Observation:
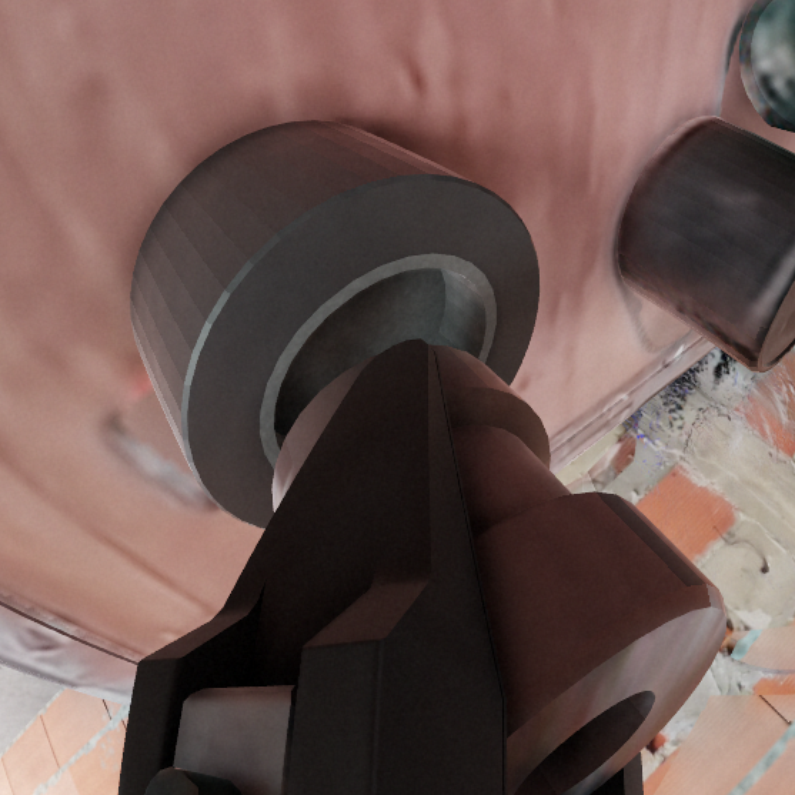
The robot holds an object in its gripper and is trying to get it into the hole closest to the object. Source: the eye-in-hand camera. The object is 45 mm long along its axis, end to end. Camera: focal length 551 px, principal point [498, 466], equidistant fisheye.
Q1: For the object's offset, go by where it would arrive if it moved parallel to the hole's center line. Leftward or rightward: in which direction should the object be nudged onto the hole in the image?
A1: Rightward
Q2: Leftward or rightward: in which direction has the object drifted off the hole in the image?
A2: Leftward
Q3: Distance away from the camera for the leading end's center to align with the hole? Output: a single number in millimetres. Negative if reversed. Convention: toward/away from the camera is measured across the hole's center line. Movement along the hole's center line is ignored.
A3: 0
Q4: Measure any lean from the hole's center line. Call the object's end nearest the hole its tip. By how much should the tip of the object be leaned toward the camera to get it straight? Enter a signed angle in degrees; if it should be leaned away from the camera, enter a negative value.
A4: 17°
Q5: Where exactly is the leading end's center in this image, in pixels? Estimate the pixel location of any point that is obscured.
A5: [393, 461]
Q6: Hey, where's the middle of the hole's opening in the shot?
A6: [388, 380]
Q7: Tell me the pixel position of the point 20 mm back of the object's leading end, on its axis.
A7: [470, 555]
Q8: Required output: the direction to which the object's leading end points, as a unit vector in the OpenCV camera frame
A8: [-0.54, -0.51, 0.67]
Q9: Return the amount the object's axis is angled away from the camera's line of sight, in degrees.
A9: 40
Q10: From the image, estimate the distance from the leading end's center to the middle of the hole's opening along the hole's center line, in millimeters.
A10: 11
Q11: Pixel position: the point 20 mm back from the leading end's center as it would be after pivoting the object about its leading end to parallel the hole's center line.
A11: [490, 568]
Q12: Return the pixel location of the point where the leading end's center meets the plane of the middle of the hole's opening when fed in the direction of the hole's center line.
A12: [352, 414]
